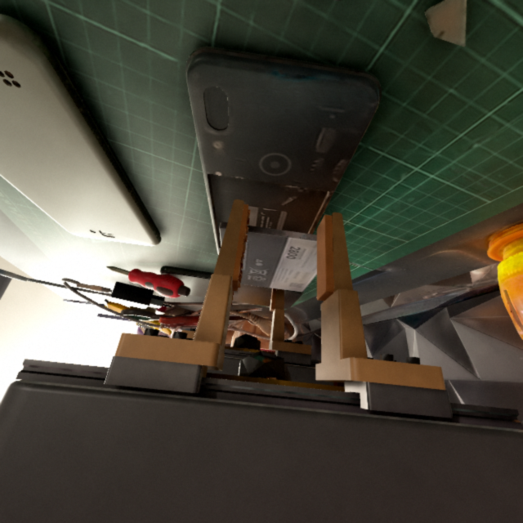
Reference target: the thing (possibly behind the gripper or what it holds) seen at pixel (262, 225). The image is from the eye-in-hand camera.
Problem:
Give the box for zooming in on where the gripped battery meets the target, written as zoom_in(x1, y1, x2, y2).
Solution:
zoom_in(160, 100, 410, 350)
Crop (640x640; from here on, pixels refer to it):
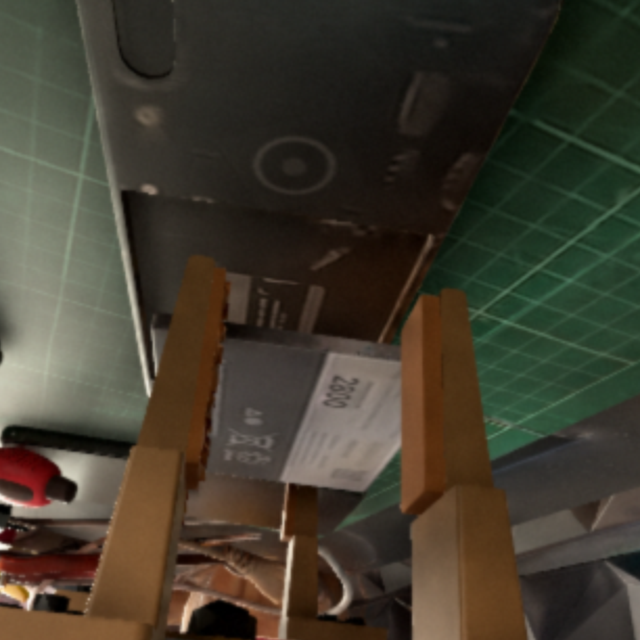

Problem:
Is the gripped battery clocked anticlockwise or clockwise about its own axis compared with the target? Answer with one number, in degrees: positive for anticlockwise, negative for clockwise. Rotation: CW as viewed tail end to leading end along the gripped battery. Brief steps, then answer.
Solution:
Across its leading end, its midline runs from (161, 398) to (403, 432)
Matched to the target, that would run from (161, 399) to (404, 431)
So it's rolled about 1° clockwise
So: -1

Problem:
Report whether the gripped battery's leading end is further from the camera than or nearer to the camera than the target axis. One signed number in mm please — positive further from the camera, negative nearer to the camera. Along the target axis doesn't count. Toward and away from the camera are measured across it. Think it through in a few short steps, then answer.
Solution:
Leading end at (283, 415), target at (262, 323)
Gap along the axis ≈ 22.8 mm
Pushed straight in, it lands at (292, 334)
Its miss has a component of 8.2 px further from the camera
Scale that way ≈ 2.12 px/mm
Offset = 8.2 / 2.12 = 3.9 mm
So: 3.9

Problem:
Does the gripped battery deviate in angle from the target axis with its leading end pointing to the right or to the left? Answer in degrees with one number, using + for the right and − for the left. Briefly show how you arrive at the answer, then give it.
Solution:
Leading end at (283, 415)
10 mm back along its center line: (279, 454)
If it were straight, that would be at (279, 454)
The difference has a component of 0.4 px to the right
At about 4.27 px/mm, that's 0.4 / 4.27 = 0.1 mm
Its tail end leans asin(0.1 / 10) = 1° that way, so its leading end points to the left
So: -1

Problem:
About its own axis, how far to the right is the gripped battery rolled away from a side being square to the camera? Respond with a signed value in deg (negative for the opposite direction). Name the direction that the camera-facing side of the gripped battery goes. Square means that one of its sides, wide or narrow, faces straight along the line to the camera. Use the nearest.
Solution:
5

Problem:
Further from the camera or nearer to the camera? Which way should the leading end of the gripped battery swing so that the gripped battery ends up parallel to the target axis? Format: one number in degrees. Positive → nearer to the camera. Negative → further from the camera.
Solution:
0

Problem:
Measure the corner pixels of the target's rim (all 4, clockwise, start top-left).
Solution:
(118, 188), (437, 234), (351, 407), (150, 379)

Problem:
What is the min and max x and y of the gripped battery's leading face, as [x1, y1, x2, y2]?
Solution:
[153, 308, 464, 482]

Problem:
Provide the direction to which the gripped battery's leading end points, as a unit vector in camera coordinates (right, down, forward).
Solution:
[0.10, -0.90, 0.42]

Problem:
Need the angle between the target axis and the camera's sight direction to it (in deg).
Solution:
58°
